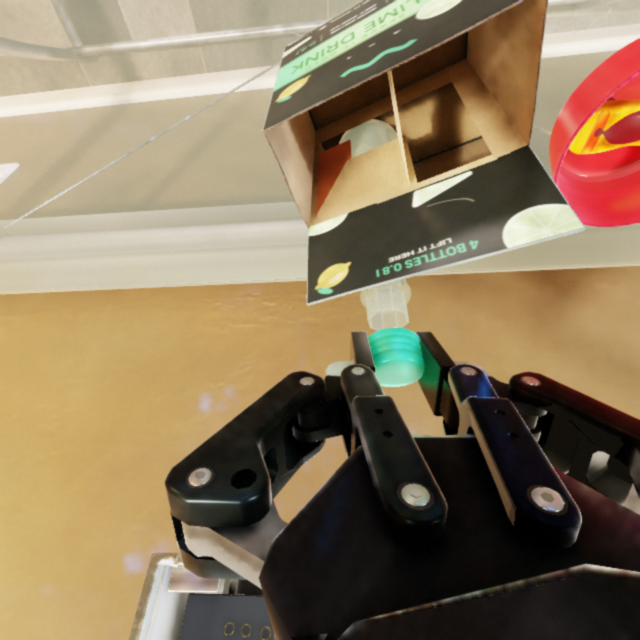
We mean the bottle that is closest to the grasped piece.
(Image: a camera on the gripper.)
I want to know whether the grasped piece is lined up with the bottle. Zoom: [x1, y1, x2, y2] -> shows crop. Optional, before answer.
[340, 290, 450, 400]
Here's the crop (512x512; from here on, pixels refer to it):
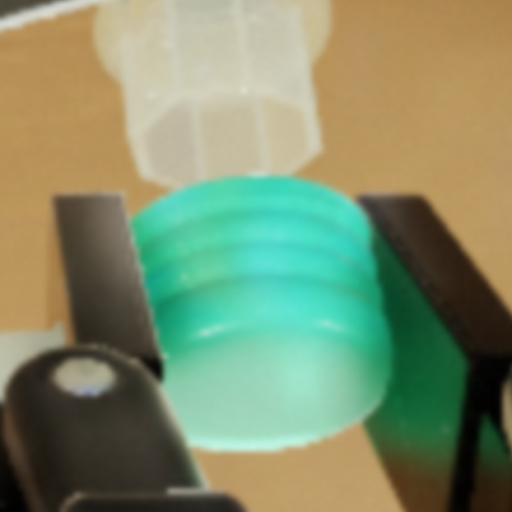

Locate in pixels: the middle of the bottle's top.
x=225, y=142

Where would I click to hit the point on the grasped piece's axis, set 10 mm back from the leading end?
x=251, y=332

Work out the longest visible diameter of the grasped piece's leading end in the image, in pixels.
264

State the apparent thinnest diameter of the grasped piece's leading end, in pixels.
143

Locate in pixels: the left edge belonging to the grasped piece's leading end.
x=109, y=261

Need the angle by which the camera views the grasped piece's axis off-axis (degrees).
57

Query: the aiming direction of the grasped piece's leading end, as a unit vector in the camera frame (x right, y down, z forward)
[0.00, -0.79, 0.61]

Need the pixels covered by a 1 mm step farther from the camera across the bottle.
5.7

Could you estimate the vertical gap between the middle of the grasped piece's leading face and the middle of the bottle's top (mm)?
12

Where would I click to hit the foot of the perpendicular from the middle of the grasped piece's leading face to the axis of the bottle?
x=236, y=237

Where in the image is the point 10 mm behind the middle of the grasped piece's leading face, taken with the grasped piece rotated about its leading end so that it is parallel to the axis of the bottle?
x=249, y=332

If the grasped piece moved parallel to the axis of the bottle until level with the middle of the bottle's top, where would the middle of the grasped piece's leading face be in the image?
x=227, y=150

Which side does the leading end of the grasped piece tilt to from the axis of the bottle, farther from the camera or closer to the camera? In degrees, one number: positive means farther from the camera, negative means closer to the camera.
0

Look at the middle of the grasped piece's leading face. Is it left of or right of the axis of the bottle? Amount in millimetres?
0 mm

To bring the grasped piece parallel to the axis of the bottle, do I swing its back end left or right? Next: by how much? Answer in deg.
1 degree left

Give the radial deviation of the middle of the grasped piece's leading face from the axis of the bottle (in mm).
2
